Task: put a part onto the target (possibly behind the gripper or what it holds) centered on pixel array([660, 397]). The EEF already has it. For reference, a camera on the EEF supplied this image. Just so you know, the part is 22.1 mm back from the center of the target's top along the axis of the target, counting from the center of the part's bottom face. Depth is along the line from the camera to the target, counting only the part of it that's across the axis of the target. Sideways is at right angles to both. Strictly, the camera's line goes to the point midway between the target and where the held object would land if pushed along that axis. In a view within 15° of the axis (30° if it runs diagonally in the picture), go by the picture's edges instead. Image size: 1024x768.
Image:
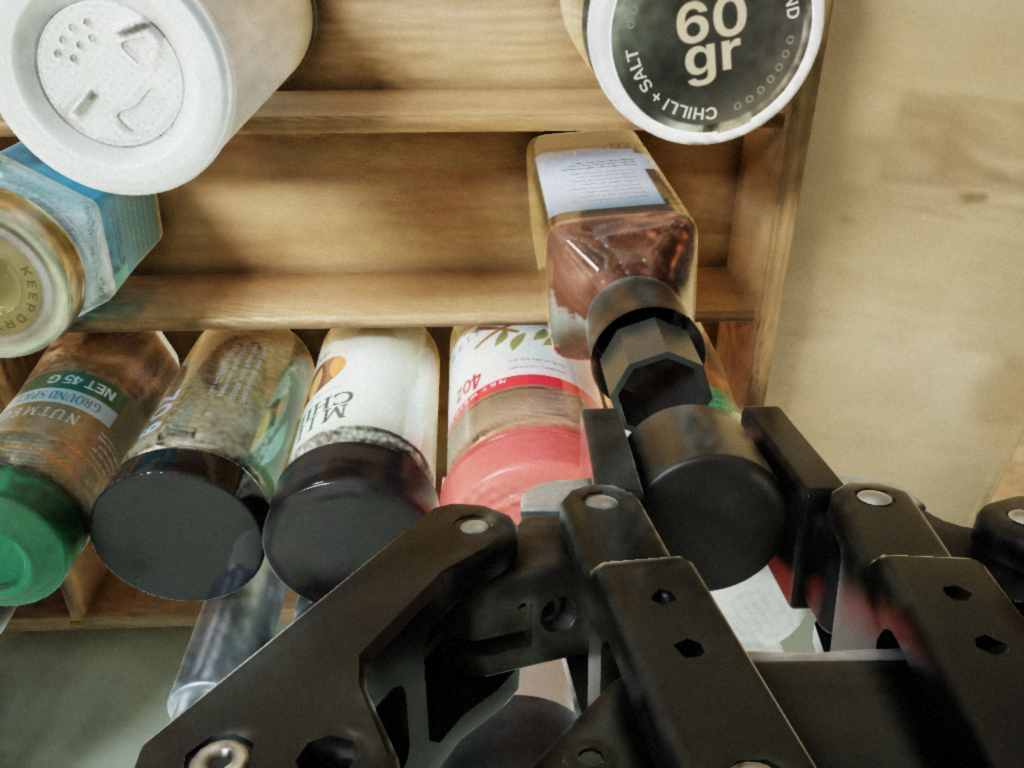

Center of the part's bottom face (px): (685, 467)
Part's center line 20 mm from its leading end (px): (709, 527)
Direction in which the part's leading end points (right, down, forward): [-0.01, -0.40, 0.92]
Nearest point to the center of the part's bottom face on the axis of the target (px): (684, 459)
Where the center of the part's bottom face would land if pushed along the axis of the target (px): (662, 404)
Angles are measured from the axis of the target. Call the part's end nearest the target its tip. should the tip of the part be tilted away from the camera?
no
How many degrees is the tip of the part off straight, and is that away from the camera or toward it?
7°, away from the camera
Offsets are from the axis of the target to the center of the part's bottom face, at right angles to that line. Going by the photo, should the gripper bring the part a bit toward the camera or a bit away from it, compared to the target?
A bit toward the camera, 1.9 mm.
